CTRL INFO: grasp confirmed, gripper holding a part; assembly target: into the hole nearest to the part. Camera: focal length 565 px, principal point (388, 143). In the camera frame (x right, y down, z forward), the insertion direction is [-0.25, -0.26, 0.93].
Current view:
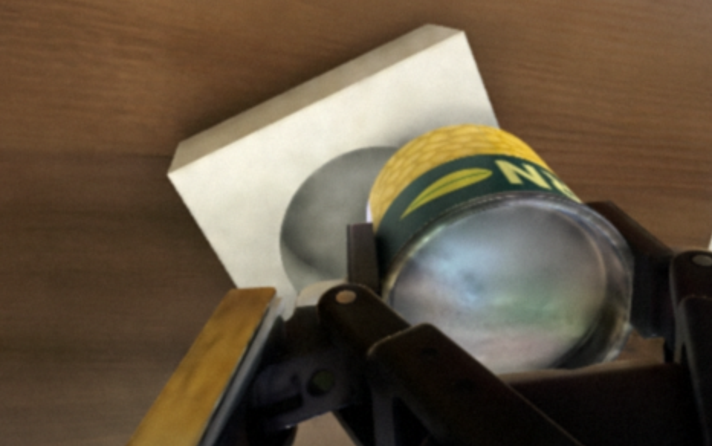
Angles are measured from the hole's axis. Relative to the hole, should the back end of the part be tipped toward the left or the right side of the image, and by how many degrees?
Toward the right side, 9 degrees
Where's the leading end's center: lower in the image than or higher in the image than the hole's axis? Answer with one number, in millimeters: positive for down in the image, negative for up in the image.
-8.5
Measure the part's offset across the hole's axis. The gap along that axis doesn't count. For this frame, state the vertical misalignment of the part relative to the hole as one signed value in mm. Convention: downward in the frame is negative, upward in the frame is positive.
+8.5 mm
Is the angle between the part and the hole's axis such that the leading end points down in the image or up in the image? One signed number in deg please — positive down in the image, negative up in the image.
-4
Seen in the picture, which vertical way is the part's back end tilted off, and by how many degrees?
Down, 4°
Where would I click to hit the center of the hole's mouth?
(375, 237)
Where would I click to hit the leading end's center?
(460, 212)
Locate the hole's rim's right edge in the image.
(464, 227)
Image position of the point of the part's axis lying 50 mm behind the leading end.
(502, 302)
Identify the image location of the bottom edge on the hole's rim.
(376, 320)
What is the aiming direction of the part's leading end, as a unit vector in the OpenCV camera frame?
[-0.09, -0.34, 0.94]
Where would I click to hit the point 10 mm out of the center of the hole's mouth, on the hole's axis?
(382, 250)
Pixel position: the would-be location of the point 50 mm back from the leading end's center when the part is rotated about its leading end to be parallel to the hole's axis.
(532, 287)
